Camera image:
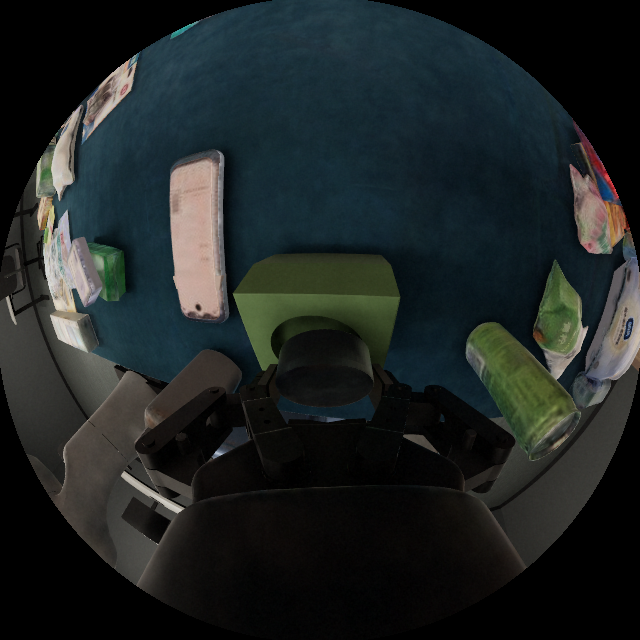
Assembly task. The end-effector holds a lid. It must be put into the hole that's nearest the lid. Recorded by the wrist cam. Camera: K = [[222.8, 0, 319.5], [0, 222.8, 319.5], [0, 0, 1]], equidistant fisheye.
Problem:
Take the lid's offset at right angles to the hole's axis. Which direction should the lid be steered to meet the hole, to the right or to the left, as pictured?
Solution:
It should be steered to the left.

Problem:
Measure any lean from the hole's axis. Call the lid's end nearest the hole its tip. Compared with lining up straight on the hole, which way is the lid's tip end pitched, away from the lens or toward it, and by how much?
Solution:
Toward the lens, 3.5°

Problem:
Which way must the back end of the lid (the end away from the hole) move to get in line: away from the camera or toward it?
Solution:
Toward it

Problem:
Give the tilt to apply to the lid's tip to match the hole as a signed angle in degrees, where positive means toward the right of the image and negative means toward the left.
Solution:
+6.6°

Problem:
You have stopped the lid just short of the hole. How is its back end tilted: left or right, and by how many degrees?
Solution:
Right, 6.6°

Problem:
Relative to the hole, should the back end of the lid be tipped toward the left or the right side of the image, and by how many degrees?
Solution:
Toward the left side, 6.6 degrees
